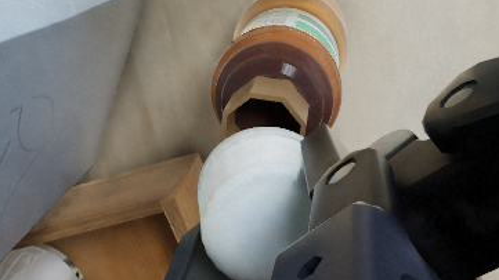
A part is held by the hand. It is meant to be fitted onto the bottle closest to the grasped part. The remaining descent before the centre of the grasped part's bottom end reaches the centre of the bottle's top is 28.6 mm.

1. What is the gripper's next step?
Swing the part's rear end 11° to the left and 4° further from the camera, pivoting on its leading end. Move the part 4.3 mm to the left. Then push it straight on.
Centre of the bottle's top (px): (262, 134)
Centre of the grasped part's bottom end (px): (264, 188)
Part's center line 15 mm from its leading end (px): (270, 221)
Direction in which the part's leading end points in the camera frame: [-0.11, -0.32, 0.94]
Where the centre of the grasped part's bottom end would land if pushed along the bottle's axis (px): (277, 140)
